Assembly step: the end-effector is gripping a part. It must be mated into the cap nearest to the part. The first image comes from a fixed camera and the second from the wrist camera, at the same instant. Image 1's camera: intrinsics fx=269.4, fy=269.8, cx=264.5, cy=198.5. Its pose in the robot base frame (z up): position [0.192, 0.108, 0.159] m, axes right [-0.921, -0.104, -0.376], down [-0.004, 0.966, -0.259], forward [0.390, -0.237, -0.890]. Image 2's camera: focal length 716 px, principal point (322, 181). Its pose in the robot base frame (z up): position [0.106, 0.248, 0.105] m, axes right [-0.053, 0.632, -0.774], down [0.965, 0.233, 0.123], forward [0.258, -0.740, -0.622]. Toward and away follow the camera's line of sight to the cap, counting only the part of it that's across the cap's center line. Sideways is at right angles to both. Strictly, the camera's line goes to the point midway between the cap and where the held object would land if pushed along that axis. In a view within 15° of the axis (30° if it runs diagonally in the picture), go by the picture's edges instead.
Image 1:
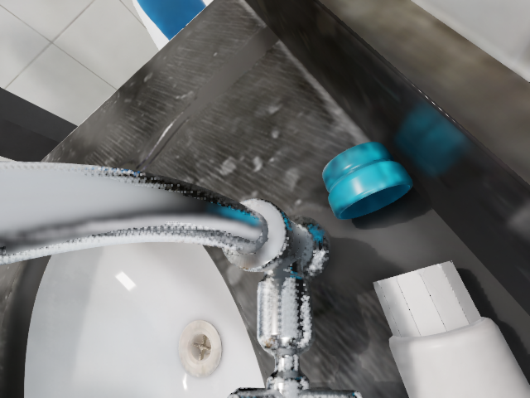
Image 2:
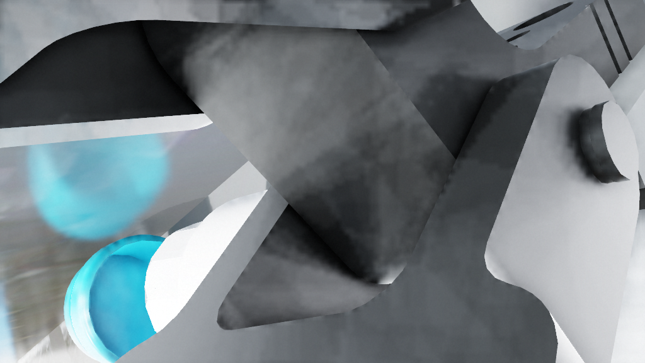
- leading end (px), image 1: (410, 271)
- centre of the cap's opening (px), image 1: (373, 203)
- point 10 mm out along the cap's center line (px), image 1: (383, 221)
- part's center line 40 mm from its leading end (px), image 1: (457, 374)
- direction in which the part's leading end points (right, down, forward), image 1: [-0.25, -0.89, 0.38]
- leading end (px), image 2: (207, 289)
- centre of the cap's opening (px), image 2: (150, 301)
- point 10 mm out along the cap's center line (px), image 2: (164, 298)
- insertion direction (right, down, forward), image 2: [-0.59, 0.21, 0.78]
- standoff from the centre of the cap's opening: 0.0347 m
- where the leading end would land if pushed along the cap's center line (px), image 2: (150, 300)
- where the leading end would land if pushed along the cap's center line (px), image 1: (374, 202)
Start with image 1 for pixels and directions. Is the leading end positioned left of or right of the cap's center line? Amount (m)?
right, 0.0002 m
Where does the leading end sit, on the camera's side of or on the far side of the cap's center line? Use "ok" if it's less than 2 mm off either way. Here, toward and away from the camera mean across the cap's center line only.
ok
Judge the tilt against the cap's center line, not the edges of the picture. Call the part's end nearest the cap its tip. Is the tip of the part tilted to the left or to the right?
The tip is tilted to the right.
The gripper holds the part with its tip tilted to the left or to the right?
The tip is tilted to the right.
